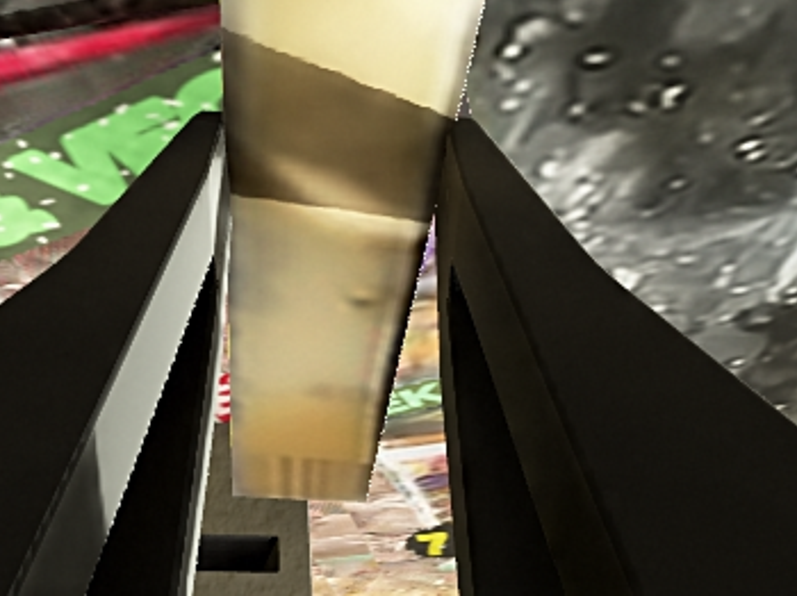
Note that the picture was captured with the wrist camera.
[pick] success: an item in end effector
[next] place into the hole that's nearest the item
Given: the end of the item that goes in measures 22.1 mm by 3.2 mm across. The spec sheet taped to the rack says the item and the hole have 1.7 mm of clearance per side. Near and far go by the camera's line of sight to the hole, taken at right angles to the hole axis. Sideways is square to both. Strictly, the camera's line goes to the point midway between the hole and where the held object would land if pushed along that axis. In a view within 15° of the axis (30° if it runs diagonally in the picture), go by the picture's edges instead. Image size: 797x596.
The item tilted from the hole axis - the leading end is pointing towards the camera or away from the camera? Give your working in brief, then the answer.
Leading end at (299, 492)
50 mm back along its center line: (311, 353)
If it were straight, that would be at (370, 343)
The difference has a component of 31.0 px towards the camera
At about 6.69 px/mm, that's 31.0 / 6.69 = 4.6 mm
Its tail end leans asin(4.6 / 50) = 5° that way, so its leading end points away from the camera
Answer: away

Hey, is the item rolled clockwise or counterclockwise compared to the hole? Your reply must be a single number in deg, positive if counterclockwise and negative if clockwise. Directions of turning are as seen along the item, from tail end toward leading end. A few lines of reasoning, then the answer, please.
Across its leading end, its midline runs from (232, 488) to (366, 495)
Matched to the hole, that would run from (232, 494) to (366, 490)
So it's rolled about 5° clockwise
Answer: -5

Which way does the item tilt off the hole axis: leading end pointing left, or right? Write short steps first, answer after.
Leading end at (299, 492)
50 mm back along its center line: (311, 353)
If it were straight, that would be at (370, 343)
The difference has a component of 50.7 px left
At about 7.69 px/mm, that's 50.7 / 7.69 = 6.6 mm
Its tail end leans asin(6.6 / 50) = 8° that way, so its leading end points right
Answer: right
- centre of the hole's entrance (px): (211, 552)
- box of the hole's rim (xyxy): [140, 532, 279, 572]
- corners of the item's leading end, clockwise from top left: (233, 478), (366, 486), (366, 505), (232, 498)
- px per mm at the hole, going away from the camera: 5.5
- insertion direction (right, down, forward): [-0.19, 0.67, 0.71]
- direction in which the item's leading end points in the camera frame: [-0.04, 0.66, 0.75]
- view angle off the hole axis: 20 degrees
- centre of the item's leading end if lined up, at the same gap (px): (238, 479)
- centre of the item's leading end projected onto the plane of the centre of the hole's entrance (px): (265, 564)
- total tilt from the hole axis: 9 degrees
